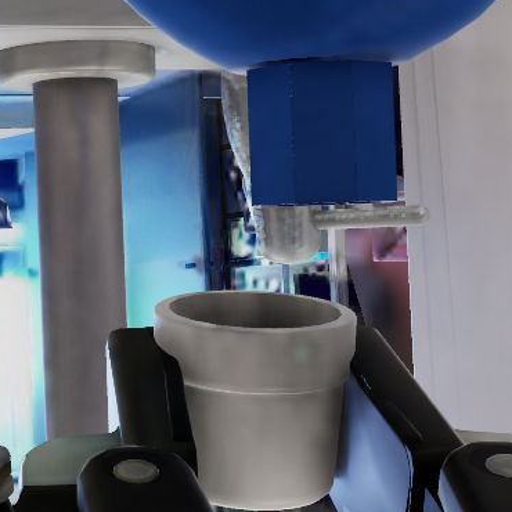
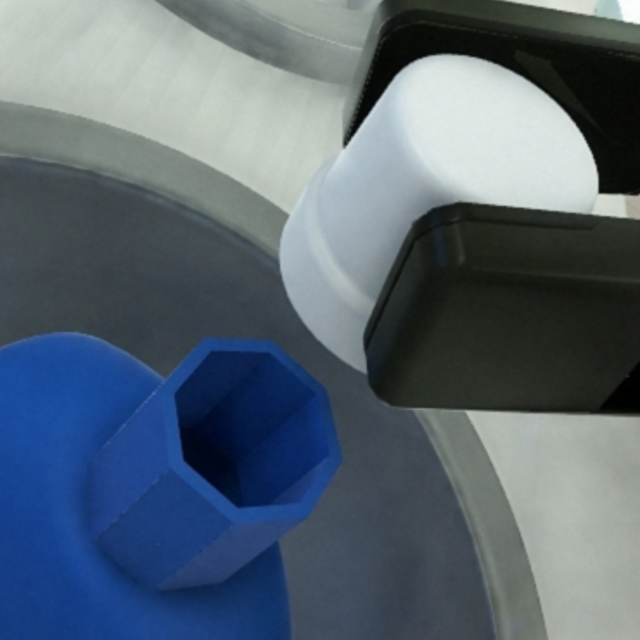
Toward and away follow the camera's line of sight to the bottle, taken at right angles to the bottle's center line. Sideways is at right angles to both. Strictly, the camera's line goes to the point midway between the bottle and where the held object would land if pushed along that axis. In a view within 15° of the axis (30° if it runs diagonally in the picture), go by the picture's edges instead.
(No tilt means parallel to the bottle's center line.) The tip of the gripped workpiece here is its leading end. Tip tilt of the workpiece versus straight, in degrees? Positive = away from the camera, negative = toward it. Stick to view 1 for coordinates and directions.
-9°
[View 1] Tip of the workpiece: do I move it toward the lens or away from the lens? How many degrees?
Away from the lens, 9°
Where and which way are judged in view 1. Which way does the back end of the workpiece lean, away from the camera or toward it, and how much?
Away from the camera, 9 degrees.
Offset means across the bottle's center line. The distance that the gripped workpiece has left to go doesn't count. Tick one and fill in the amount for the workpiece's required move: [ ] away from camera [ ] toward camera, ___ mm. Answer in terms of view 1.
Away from camera, 11 mm
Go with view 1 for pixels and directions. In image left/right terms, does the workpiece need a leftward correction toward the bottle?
No
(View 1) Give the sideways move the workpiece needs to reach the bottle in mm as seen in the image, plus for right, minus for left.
+9 mm
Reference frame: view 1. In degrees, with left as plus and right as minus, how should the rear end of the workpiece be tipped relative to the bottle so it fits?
-4°
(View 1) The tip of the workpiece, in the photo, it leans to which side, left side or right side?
right
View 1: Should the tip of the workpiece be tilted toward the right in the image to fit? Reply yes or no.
no
